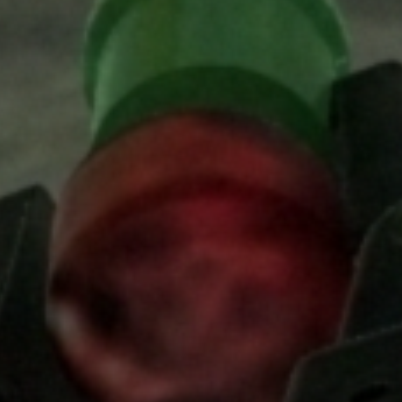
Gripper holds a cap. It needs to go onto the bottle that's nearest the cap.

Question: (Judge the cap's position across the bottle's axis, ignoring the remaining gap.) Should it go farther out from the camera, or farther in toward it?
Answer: Farther in toward the camera, 1.8 mm.
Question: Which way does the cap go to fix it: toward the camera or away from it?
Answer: Toward the camera, 1.8 mm.
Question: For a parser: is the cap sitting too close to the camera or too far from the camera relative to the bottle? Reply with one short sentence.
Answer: It is too far from the camera.
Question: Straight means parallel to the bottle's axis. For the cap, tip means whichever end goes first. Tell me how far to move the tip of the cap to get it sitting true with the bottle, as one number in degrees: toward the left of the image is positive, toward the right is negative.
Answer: -4°
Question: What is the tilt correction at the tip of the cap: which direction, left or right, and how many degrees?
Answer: Right, 4°
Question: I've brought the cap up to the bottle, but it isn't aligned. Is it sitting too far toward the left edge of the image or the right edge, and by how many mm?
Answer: The left edge, 0.9 mm
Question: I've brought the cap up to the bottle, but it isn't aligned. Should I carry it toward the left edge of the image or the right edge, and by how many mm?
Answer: The right edge, 0.9 mm
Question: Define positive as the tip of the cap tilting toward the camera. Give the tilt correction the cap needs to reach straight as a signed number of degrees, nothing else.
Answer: 2
